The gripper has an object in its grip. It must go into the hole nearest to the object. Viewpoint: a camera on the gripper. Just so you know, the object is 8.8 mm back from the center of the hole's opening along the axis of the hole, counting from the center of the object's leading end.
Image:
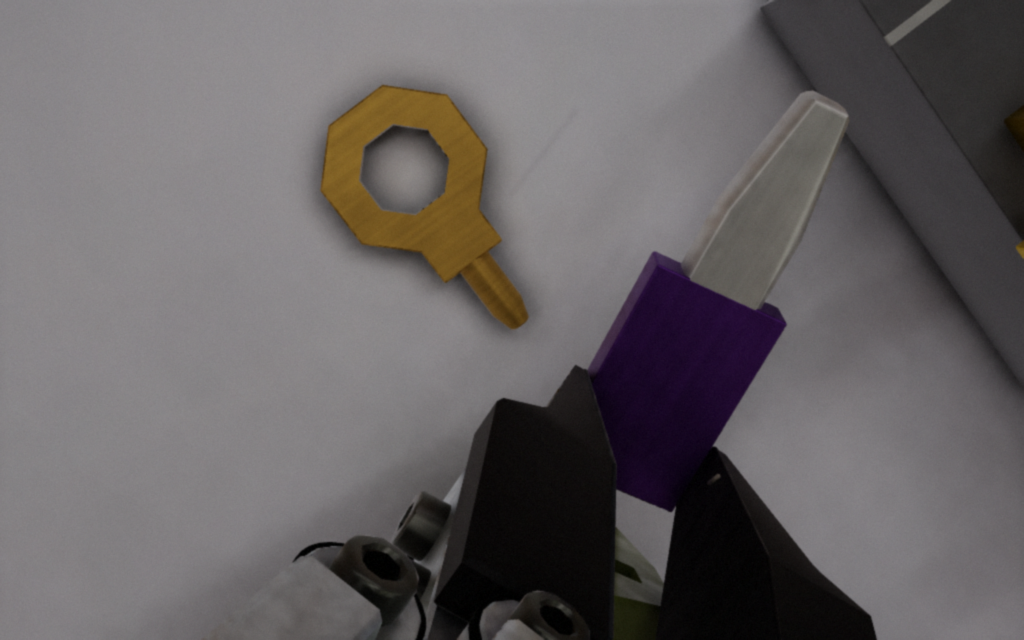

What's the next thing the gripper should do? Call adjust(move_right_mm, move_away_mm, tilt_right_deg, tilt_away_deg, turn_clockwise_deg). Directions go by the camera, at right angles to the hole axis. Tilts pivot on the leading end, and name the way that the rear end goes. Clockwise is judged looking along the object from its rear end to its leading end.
adjust(-0.3, -4.1, -4, 15, 3)
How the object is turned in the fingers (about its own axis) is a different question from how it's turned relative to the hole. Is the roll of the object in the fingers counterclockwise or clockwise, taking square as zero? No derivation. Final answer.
counterclockwise
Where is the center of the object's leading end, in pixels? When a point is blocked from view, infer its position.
(609,478)
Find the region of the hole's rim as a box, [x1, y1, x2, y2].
[503, 509, 643, 584]
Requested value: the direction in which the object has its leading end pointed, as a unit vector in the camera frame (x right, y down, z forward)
[-0.43, 0.83, 0.34]
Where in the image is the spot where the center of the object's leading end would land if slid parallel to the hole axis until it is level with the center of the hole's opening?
(578,540)
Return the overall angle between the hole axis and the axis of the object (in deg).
15.6°
